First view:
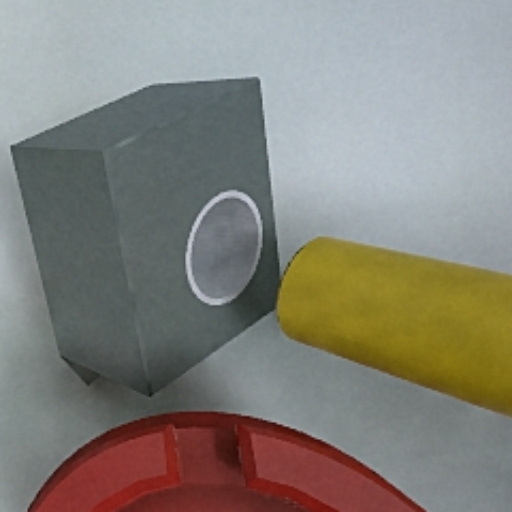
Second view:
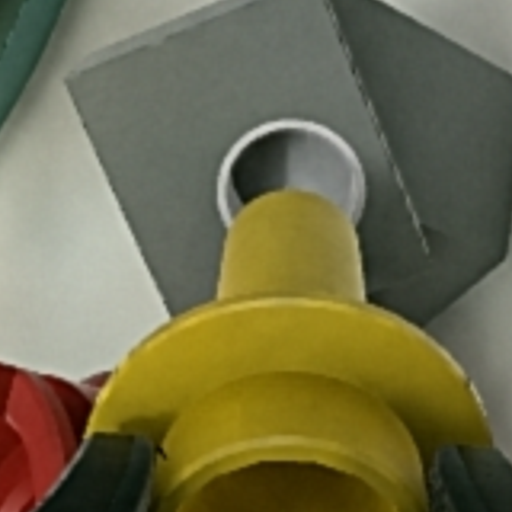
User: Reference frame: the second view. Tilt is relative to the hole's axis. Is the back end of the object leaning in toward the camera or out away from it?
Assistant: away
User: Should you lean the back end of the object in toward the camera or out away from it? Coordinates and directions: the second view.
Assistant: toward
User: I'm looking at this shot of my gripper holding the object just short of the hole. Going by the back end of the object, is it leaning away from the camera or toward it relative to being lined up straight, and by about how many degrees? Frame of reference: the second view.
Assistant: Away from the camera, 4°
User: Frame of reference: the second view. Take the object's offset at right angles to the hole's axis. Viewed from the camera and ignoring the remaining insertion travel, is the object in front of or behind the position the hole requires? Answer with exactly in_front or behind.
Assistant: behind
